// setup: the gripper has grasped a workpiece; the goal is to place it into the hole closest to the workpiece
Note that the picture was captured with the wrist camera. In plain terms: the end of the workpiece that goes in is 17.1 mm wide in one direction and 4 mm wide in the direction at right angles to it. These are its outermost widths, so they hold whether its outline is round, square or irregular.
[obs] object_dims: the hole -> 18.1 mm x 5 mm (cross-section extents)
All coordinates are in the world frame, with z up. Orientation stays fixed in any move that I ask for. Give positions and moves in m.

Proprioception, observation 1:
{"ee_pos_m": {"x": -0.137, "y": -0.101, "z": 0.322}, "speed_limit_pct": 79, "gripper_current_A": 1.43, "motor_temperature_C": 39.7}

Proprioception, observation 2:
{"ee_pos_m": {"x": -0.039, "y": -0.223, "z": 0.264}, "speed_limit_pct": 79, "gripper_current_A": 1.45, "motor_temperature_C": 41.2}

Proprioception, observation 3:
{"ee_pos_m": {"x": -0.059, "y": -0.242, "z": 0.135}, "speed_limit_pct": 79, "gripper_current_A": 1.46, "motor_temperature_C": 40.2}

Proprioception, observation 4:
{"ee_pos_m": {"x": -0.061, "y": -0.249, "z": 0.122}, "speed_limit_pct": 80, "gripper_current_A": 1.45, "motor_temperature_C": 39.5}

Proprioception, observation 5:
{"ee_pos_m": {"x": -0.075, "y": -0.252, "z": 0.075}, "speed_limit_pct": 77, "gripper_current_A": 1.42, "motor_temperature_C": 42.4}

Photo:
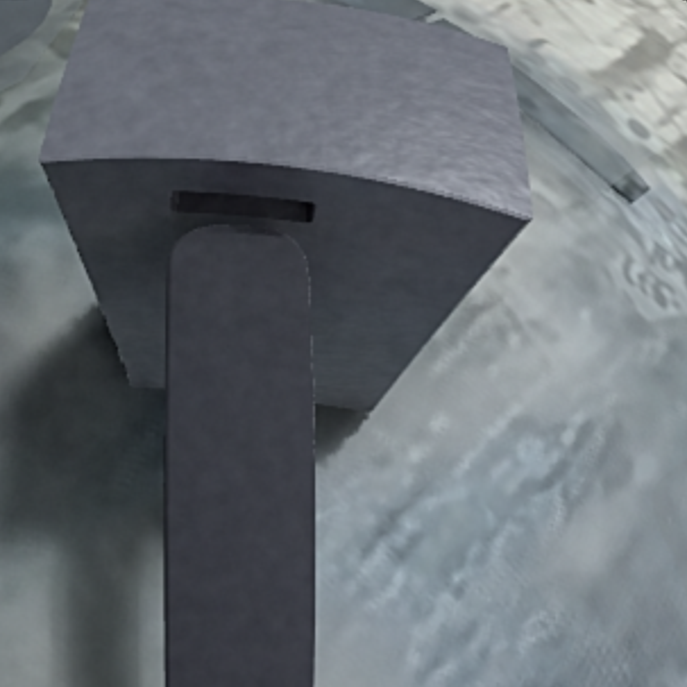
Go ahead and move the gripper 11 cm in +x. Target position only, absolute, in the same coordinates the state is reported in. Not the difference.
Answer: {"x": 0.035, "y": -0.252, "z": 0.075}
